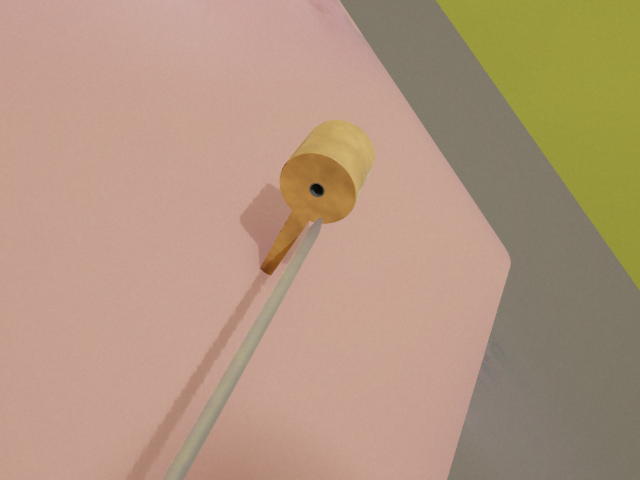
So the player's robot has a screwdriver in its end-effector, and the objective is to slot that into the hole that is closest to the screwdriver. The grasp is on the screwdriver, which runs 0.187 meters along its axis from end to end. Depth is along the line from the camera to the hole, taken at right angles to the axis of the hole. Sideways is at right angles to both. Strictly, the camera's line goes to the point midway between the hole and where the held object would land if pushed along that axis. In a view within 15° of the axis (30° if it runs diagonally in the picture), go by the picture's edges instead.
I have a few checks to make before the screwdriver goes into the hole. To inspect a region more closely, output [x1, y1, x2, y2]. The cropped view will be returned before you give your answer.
[270, 160, 380, 270]
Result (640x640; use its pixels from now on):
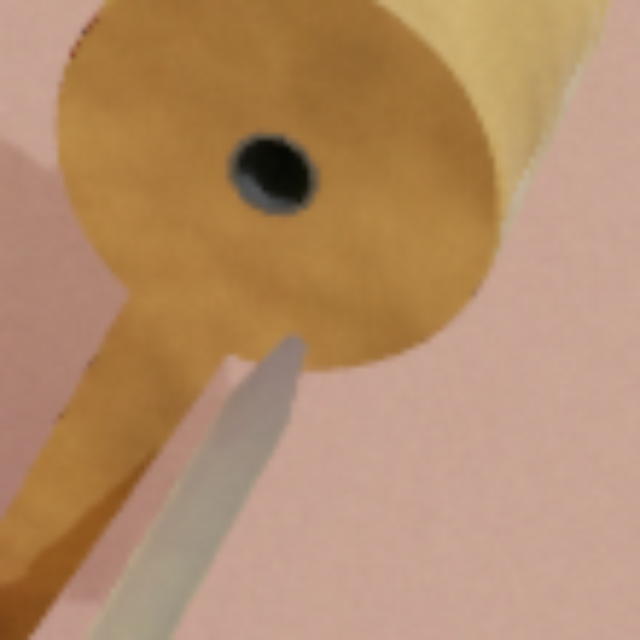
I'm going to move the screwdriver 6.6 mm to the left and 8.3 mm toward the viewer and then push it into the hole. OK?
Yes. It's already straight, so go ahead.
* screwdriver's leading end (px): x=294, y=345
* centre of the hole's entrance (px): x=273, y=174
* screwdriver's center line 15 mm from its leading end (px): x=220, y=476
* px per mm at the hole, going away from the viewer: 13.4
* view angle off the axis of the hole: 35 degrees
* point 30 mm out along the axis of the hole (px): x=101, y=442
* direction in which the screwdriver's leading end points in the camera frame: [0.29, -0.55, 0.78]
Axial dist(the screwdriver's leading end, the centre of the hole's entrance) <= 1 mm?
no
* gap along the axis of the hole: 2.8 mm
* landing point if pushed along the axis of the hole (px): x=307, y=322
